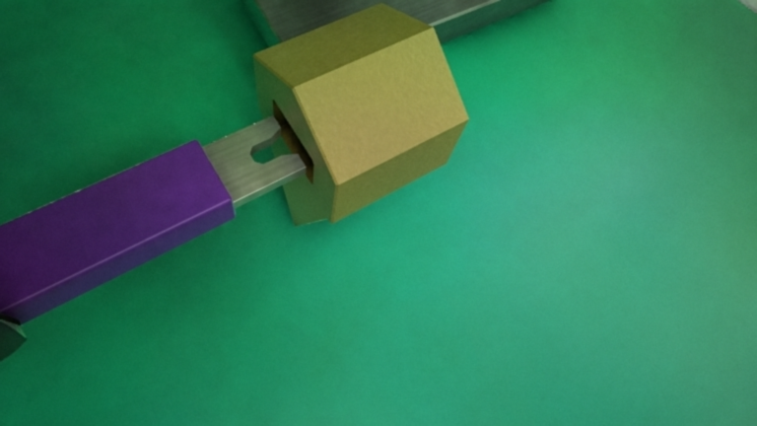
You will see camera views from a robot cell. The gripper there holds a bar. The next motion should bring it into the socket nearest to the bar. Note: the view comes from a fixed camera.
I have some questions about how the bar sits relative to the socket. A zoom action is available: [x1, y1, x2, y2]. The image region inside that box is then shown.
[120, 0, 540, 420]
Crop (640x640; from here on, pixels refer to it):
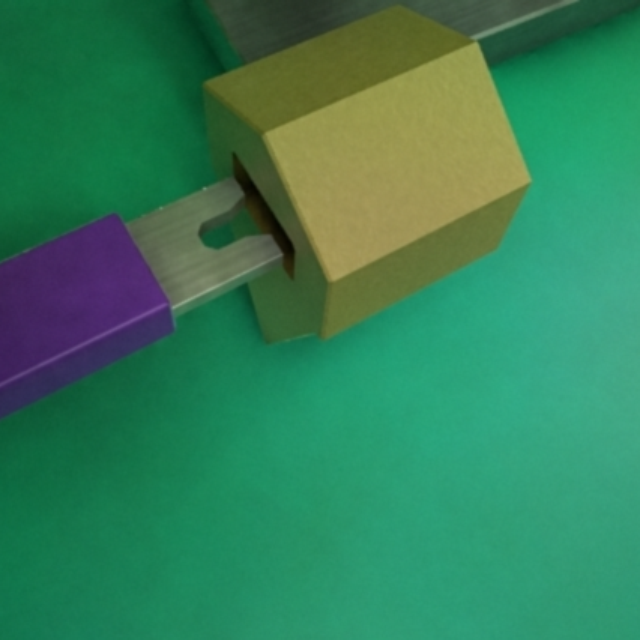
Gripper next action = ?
It's lined up and straight, so push it straight in.
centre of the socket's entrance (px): (263, 217)
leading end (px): (258, 219)
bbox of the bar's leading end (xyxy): [232, 174, 284, 264]
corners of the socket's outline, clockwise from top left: (231, 147), (295, 247), (293, 283), (234, 190)
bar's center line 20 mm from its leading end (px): (153, 268)
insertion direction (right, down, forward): [0.84, -0.45, 0.31]
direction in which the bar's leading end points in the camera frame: [0.83, -0.45, 0.32]
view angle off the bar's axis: 76°
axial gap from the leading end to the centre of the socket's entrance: 1.1 mm
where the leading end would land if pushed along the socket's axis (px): (263, 216)
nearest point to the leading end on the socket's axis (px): (257, 219)
